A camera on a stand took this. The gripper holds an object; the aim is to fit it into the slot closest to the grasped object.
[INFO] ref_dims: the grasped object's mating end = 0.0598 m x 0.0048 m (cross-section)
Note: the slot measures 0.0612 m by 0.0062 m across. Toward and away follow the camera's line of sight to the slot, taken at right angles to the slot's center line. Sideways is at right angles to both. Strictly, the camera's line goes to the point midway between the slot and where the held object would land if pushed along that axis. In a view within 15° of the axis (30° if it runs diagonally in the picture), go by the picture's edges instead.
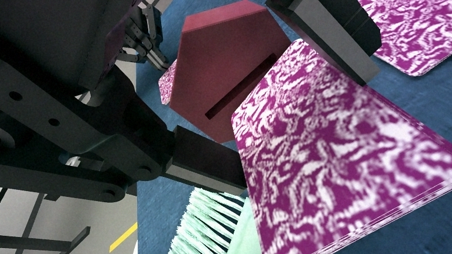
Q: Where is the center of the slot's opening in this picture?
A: [238, 88]
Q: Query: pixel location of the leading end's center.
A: [262, 83]
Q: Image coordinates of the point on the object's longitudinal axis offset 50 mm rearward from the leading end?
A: [295, 139]
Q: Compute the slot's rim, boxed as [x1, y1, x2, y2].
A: [204, 52, 276, 119]
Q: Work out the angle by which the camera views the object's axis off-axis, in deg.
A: 31 degrees
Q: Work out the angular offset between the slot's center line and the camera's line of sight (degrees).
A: 26 degrees
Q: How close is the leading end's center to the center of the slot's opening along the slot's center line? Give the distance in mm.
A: 15.4 mm
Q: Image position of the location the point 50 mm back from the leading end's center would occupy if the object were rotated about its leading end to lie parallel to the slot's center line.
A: [295, 134]
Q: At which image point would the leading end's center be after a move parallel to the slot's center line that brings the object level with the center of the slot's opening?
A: [256, 73]
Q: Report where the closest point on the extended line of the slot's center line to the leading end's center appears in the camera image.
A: [242, 99]
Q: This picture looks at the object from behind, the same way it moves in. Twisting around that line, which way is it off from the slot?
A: Counterclockwise.
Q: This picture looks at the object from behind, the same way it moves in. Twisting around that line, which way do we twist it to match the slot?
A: Clockwise.
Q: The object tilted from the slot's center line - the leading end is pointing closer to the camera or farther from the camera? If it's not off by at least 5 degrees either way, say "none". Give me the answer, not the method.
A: none
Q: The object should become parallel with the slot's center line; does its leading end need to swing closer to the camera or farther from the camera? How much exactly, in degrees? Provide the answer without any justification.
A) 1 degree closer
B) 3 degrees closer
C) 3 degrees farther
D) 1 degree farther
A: C
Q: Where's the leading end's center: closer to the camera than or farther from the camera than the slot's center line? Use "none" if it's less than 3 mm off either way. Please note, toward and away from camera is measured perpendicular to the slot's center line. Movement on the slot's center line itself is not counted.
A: closer
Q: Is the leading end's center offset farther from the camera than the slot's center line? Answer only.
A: no
